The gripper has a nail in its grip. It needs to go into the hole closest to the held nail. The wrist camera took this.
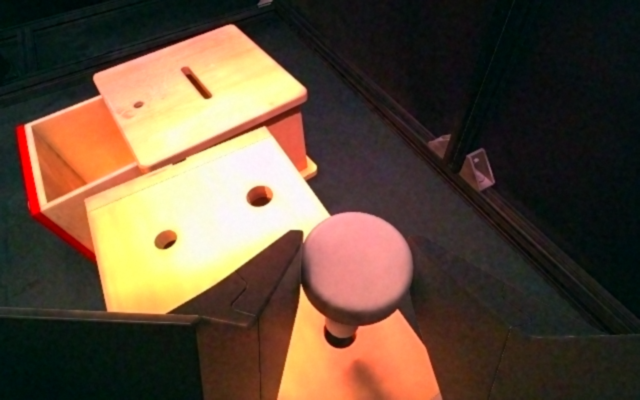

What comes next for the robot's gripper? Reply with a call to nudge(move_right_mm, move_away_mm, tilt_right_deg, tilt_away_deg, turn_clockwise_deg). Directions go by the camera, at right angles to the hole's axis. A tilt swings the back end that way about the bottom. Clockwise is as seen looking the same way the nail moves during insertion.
nudge(-0.8, 3.8, -4, 0, 0)
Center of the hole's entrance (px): (340, 331)
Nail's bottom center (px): (342, 320)
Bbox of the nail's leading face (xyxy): [324, 303, 359, 338]
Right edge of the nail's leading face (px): (359, 321)
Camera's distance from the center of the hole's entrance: 18.1 cm
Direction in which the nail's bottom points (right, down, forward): [-0.03, 0.60, 0.80]
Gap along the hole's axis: 27 mm
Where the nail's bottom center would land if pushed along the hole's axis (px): (341, 339)
